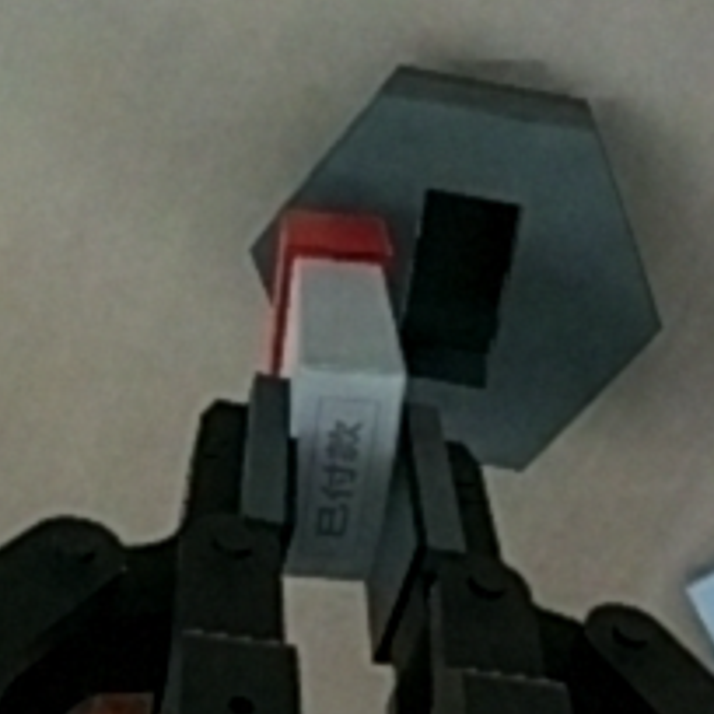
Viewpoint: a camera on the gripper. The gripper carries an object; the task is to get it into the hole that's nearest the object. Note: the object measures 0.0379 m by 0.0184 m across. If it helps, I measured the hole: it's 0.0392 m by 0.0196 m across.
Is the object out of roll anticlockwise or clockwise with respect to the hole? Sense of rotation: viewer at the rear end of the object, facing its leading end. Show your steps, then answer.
Across its leading end, its midline runs from [273, 304] to [370, 313]
Matched to the hole, that would run from [273, 302] to [369, 315]
So it's rolled about 2° anticlockwise
Final answer: anticlockwise

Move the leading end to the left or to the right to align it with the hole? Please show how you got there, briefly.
Leading end at [322, 309], hole at [456, 291]
Gap along the axis ≈ 12.9 mm
Pushed straight in, it lands at [331, 287]
Its miss has a component of 120.0 px to the left
Scale that way ≈ 5.06 px/mm
Offset = 120.0 / 5.06 = 23.7 mm
Final answer: right

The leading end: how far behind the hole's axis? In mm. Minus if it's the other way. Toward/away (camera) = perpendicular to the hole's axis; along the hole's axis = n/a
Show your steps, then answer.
Leading end at [322, 309], hole at [456, 291]
Gap along the axis ≈ 12.9 mm
Pushed straight in, it lands at [331, 287]
Its miss has a component of 32.7 px away from the viewer
Scale that way ≈ 4.79 px/mm
Offset = 32.7 / 4.79 = 6.8 mm
Final answer: 6.8

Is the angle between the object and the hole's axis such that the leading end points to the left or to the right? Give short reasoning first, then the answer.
Leading end at [322, 309]
50 mm back along its center line: [333, 428]
If it were straight, that would be at [272, 416]
The difference has a component of 61.8 px to the right
At about 6.62 px/mm, that's 61.8 / 6.62 = 9.3 mm
Its rear end leans asin(9.3 / 50) = 11° that way, so its leading end points to the left
Final answer: left

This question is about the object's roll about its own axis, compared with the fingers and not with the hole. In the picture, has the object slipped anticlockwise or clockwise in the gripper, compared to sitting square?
anticlockwise
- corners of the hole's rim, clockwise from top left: [424, 186], [524, 205], [485, 390], [390, 372]
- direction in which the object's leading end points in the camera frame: [0.00, -0.27, 0.96]
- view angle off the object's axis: 21°
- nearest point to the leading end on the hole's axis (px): [452, 312]
